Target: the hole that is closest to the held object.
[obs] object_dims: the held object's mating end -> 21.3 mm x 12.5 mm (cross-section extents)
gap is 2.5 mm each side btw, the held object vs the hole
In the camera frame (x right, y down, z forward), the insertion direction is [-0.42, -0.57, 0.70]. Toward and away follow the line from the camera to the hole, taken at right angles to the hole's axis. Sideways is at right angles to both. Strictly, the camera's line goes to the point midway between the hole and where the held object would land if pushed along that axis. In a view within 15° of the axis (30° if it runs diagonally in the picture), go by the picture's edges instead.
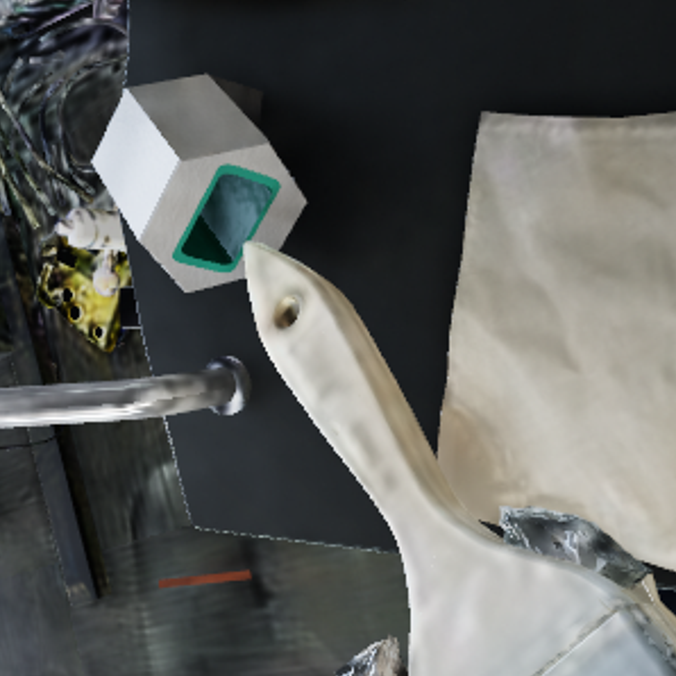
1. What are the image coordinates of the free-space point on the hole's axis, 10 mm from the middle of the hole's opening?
(241, 240)
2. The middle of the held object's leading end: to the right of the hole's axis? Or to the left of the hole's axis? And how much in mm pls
right, 2.6 mm
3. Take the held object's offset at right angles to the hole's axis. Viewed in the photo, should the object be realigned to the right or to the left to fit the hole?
Left
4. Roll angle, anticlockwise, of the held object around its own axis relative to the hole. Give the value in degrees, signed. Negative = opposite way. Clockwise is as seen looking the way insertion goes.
-9.6
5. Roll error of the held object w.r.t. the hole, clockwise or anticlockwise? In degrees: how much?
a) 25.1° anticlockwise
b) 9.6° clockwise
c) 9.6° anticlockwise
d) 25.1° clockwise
b
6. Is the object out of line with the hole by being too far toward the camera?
No
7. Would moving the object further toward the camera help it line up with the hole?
Yes
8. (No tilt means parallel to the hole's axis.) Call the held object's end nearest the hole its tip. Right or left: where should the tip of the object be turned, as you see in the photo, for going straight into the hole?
left
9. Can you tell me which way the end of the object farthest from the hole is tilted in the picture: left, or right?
Left
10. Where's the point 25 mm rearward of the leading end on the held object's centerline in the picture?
(297, 308)
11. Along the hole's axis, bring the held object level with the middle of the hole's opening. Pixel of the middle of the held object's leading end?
(241, 225)
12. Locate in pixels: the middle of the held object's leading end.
(260, 249)
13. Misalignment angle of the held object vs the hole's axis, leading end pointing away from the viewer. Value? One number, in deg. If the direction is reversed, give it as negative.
-0.7
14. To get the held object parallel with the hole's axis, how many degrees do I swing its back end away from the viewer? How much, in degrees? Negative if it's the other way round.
-0.7
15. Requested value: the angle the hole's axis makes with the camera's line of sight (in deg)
39.7°
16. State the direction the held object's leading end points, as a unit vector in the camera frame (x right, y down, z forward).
[-0.38, -0.61, 0.69]
